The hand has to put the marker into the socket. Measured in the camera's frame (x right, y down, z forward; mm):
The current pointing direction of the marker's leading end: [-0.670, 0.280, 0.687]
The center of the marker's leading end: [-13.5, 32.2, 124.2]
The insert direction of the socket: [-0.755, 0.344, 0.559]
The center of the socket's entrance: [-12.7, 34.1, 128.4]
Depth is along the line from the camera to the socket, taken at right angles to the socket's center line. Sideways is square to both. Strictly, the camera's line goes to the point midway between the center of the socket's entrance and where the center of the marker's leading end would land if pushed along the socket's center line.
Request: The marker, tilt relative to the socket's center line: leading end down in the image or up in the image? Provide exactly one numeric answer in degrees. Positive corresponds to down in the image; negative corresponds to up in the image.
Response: -4
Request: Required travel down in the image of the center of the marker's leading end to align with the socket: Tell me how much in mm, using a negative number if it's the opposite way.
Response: 1
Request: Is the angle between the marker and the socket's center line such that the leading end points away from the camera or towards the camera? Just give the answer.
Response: away
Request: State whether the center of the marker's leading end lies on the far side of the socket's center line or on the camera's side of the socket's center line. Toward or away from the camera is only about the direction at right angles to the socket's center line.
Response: camera's side
